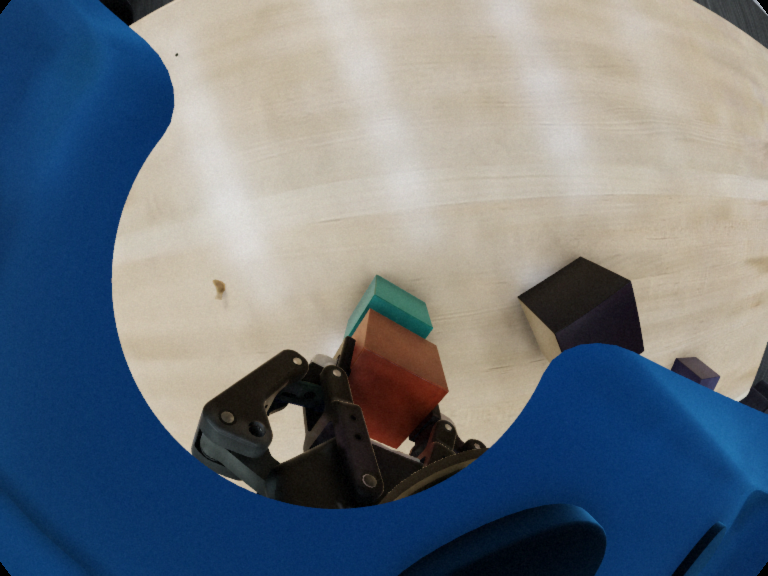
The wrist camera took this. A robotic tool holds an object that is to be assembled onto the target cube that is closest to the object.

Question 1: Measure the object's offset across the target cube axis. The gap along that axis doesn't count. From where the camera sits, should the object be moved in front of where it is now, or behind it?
in front
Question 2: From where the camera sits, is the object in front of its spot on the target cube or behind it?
behind
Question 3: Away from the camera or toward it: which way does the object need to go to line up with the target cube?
toward
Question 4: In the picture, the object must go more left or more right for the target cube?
More right
